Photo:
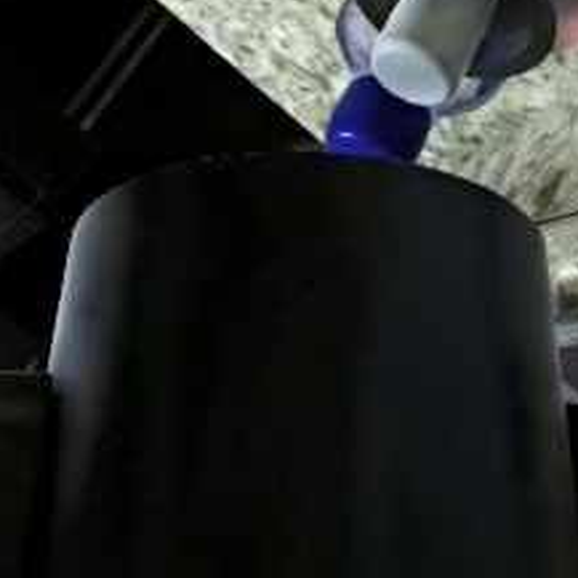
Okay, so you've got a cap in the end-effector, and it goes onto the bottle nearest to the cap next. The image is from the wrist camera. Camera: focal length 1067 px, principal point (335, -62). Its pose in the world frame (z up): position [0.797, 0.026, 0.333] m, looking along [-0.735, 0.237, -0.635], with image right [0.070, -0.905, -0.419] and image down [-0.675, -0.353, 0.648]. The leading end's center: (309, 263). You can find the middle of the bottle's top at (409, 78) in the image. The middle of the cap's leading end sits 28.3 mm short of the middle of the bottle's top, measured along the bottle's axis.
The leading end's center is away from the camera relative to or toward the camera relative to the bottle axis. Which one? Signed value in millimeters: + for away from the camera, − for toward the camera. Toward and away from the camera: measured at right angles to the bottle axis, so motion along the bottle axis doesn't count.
0
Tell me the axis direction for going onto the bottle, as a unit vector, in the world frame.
[0.00, 0.00, -1.00]
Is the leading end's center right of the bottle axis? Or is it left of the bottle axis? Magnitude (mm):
0 mm
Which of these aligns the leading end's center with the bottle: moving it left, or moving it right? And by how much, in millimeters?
0 mm
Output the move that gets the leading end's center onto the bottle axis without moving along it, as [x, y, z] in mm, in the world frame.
[-0.3, -0.4, 0.0]
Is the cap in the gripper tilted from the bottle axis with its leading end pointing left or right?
Left
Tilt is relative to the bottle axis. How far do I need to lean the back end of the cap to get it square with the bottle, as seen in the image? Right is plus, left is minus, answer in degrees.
-24°
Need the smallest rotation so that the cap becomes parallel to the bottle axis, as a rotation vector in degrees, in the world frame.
[-24, 3, 0]
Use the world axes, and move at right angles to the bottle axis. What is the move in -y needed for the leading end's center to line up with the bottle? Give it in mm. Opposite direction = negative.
0
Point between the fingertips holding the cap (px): (299, 399)
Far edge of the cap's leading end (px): (270, 342)
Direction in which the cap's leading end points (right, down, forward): [0.01, -0.77, 0.64]
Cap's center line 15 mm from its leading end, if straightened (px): (244, 388)
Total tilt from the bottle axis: 24°
